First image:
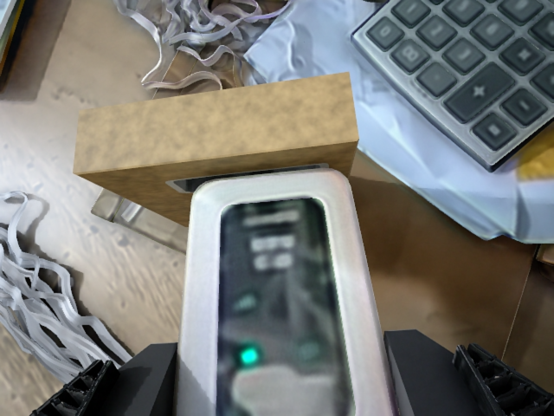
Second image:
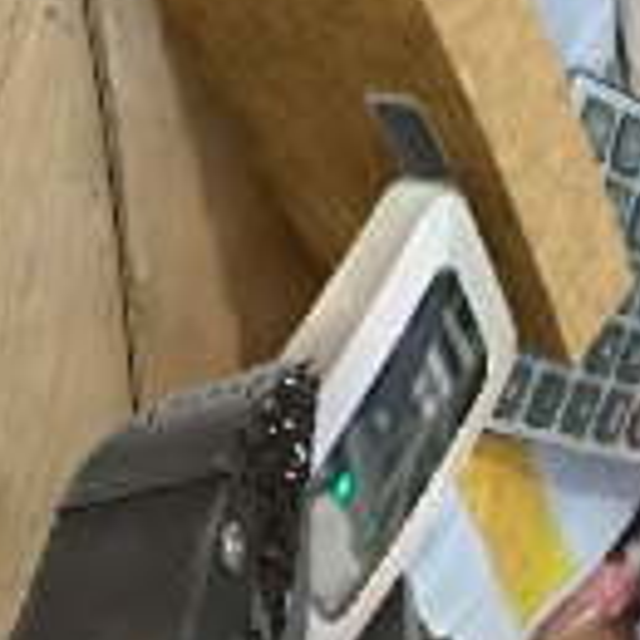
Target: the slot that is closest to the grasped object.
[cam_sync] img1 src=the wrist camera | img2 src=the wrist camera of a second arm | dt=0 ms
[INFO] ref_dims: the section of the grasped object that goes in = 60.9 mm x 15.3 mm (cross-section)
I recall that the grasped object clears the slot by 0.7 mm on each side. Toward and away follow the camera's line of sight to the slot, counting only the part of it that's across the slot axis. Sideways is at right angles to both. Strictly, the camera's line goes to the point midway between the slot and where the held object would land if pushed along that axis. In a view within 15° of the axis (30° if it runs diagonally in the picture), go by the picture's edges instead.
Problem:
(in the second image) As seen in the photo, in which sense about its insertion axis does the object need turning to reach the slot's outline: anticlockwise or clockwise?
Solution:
anticlockwise

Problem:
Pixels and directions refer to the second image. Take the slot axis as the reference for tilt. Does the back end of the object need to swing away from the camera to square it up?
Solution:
Yes

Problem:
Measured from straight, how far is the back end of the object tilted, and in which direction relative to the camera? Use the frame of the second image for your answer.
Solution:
9°, toward the camera

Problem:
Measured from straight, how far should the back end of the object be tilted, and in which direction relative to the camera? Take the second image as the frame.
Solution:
9°, away from the camera

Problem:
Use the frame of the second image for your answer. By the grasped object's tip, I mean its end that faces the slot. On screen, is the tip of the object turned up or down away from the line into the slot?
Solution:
up

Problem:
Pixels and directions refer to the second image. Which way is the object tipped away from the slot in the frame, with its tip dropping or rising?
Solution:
rising

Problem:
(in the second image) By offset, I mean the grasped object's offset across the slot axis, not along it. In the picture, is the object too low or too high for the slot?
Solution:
It's too low in the picture.

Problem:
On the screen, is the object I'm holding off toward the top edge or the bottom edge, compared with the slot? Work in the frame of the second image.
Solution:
bottom
